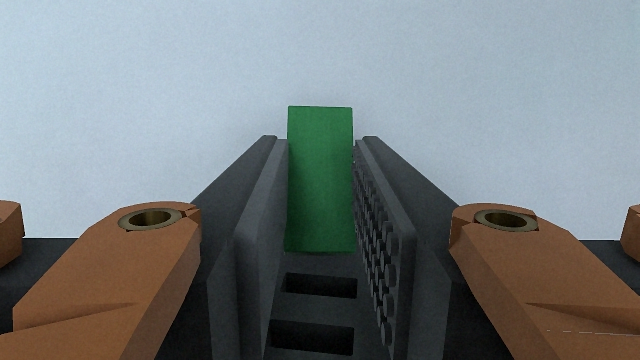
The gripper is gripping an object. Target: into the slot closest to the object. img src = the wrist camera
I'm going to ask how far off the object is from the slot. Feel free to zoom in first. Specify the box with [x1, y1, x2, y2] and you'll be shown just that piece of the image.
[190, 60, 460, 330]
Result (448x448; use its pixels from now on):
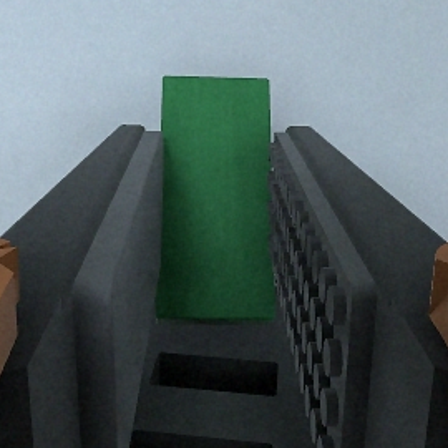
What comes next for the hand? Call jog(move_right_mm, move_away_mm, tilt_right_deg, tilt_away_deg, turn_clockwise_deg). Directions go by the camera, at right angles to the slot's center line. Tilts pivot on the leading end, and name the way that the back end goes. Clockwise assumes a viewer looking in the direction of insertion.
jog(0.2, -5.9, 1, -42, 10)
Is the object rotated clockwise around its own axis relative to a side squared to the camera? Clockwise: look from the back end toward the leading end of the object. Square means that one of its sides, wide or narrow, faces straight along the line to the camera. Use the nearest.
no
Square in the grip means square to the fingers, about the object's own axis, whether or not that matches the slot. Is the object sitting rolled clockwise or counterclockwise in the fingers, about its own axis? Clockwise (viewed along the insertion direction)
counterclockwise
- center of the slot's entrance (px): (215, 373)
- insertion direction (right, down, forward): [-0.01, 0.91, 0.41]
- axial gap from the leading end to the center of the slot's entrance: 5 mm
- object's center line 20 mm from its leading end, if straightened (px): (216, 210)
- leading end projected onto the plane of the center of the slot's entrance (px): (214, 350)
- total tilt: 42°
